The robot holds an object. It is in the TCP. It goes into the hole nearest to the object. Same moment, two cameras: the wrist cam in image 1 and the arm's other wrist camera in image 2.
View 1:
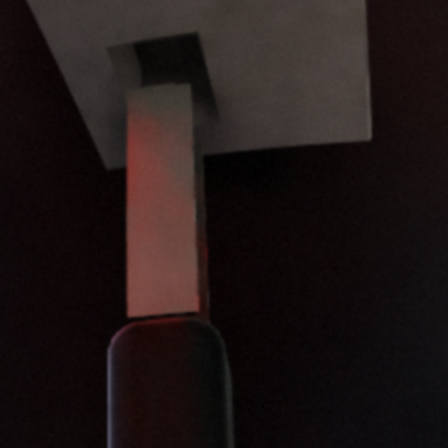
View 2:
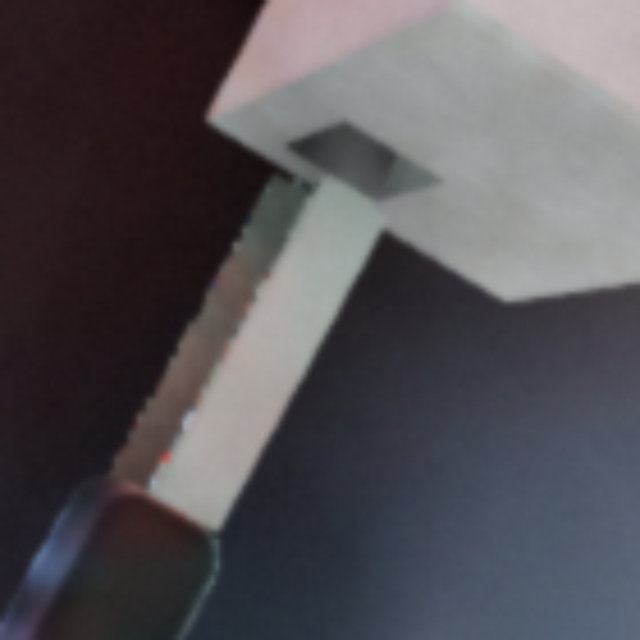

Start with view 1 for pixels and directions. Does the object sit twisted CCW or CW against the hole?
It sits twisted 4° CW.
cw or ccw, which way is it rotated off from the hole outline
cw
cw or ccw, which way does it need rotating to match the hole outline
ccw
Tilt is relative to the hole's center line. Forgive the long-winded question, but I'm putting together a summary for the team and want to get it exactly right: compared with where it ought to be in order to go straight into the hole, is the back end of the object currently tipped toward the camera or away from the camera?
Away
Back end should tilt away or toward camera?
toward
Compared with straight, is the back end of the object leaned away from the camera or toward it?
Away from the camera
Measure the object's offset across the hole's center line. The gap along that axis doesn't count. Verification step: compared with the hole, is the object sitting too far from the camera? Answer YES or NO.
YES
